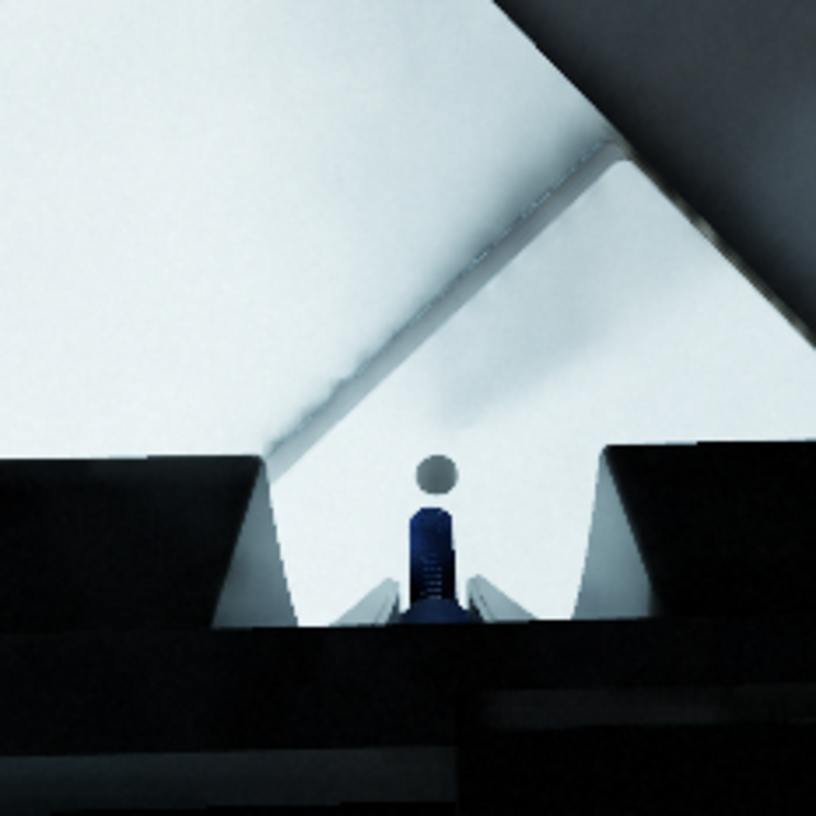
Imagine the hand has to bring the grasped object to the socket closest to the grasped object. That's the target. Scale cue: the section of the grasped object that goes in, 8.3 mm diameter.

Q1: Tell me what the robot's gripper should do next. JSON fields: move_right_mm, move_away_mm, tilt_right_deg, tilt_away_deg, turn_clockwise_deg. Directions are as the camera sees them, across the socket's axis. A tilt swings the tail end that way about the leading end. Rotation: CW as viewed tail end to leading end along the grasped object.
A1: {"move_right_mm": 1.6, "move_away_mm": 3.6, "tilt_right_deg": 0, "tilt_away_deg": -9, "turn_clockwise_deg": 0}
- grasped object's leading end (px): [430, 522]
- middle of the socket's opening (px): [436, 475]
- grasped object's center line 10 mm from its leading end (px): [432, 570]
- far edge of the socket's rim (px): [437, 495]
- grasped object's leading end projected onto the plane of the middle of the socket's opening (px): [428, 459]
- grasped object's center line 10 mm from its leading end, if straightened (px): [431, 561]
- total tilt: 9°
